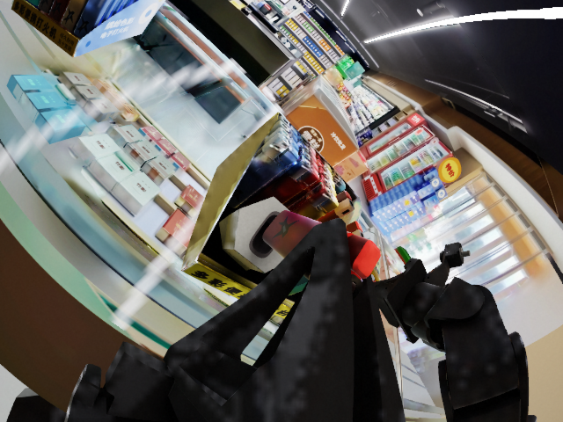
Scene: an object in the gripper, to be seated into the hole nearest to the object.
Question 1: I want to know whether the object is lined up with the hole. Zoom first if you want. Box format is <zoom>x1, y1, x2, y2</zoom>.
<zoom>230, 190, 330, 290</zoom>
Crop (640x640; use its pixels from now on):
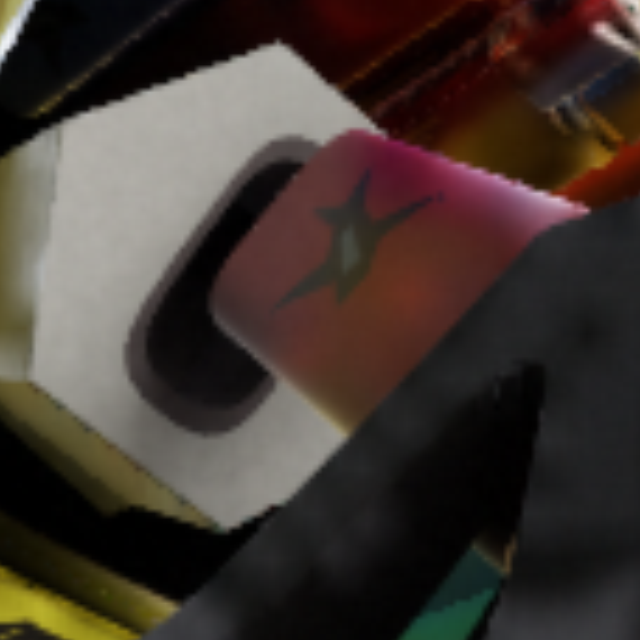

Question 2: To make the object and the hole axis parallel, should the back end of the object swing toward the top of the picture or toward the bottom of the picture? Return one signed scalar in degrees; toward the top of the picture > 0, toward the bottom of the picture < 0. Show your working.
Leading end at (302,235)
30 mm back along its center line: (430,310)
If it were straight, that would be at (449,206)
The difference has a component of 99.7 px toward the bottom of the picture
At about 12.9 px/mm, that's 99.7 / 12.9 = 7.7 mm
Its back end leans asin(7.7 / 30) = 15° that way, so its leading end points toward the top of the picture
Final answer: 15

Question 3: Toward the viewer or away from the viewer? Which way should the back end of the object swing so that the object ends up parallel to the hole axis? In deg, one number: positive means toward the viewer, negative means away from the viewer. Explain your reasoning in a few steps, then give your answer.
Leading end at (302,235)
30 mm back along its center line: (430,310)
If it were straight, that would be at (449,206)
The difference has a component of 29.7 px toward the viewer
At about 11.43 px/mm, that's 29.7 / 11.43 = 2.6 mm
Its back end leans asin(2.6 / 30) = 5° that way, so its leading end points away from the viewer
Final answer: -5

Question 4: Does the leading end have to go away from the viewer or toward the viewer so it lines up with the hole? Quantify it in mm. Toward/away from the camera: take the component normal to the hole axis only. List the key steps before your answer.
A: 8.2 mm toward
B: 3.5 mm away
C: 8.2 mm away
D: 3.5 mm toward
Leading end at (302,235), hole at (253,283)
Gap along the axis ≈ 5.9 mm
Pushed straight in, it lands at (279,239)
Its miss has a component of 33.1 px away from the viewer
Scale that way ≈ 9.5 px/mm
Offset = 33.1 / 9.5 = 3.5 mm
Final answer: D

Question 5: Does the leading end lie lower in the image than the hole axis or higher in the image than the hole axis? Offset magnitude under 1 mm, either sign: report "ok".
Higher

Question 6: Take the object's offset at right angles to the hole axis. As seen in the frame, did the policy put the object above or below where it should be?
Above

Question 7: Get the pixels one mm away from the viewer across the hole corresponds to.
9.6

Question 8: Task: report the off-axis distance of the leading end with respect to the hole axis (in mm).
5.2 mm
